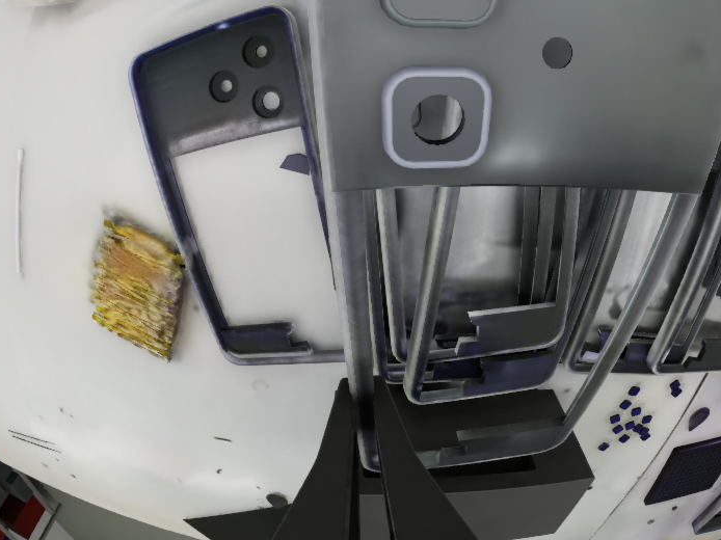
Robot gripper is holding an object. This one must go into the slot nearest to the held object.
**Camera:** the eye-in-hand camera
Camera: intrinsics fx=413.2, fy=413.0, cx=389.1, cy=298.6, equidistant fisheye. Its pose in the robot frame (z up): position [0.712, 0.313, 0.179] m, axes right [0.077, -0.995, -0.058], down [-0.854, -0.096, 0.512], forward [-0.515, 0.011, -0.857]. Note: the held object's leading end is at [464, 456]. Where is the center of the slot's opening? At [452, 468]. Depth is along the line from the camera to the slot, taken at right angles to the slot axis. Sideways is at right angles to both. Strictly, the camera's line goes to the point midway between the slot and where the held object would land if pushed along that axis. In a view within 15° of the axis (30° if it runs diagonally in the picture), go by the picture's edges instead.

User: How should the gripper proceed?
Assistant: Tilt the object's back end 13° farther from the camera, pivoting on its leading end. Roll it 2° clockwise, as seen from its back end. Shift the object 0.003 m left and 0.012 m farther from the camera. Then guide it straight in.
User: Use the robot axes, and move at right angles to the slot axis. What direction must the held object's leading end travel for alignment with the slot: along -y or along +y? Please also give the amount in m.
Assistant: 0.000 m
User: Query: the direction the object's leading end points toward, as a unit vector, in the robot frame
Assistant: [-0.97, -0.07, -0.22]
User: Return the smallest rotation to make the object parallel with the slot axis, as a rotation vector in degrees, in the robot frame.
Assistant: [0, 13, -4]
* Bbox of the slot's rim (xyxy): [362, 455, 537, 477]
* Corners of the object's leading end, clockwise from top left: [374, 456], [544, 435], [549, 452], [375, 474]
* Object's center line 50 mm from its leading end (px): [486, 389]
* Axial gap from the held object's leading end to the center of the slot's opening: 0.026 m
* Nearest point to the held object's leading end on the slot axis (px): [463, 433]
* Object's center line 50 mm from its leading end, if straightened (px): [493, 364]
